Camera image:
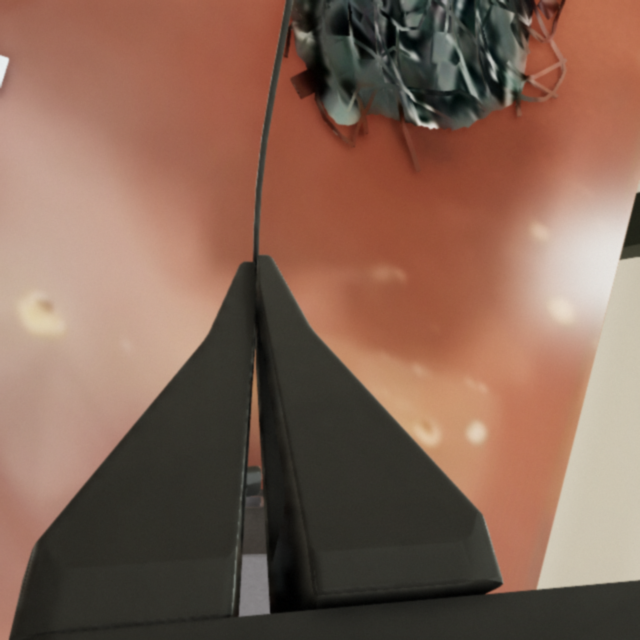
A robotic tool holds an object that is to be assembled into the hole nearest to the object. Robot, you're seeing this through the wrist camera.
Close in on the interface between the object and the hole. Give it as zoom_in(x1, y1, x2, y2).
zoom_in(200, 440, 300, 540)
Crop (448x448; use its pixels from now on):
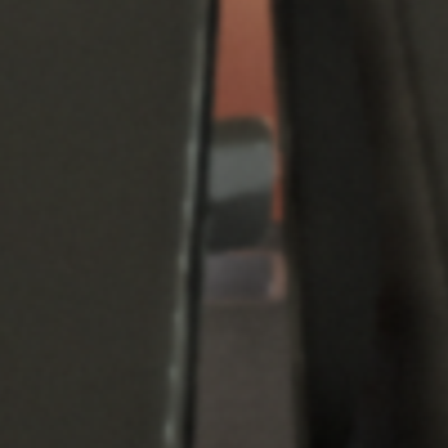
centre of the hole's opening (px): (185,277)
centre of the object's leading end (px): (190,244)
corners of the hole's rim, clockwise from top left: (99,256), (273,253), (272,299), (93,302)
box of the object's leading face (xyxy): [111, 216, 270, 273]
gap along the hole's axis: 1.5 mm
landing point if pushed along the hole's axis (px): (190,261)

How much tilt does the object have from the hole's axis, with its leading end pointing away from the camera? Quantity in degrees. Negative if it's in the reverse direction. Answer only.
10

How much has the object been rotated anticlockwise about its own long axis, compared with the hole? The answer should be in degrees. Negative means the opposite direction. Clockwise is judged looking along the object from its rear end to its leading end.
10

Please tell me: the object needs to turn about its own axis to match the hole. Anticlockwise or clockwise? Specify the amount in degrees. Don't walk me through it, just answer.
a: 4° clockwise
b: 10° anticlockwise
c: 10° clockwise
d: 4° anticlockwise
c

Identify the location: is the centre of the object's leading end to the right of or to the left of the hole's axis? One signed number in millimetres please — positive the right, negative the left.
0.3

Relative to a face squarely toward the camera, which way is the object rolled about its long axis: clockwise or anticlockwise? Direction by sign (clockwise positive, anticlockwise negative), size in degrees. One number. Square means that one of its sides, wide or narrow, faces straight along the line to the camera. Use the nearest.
-11

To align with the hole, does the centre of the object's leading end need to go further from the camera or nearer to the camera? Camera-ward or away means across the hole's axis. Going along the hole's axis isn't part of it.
nearer

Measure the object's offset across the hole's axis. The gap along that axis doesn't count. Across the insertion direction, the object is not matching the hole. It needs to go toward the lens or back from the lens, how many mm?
Toward the lens, 1.6 mm.
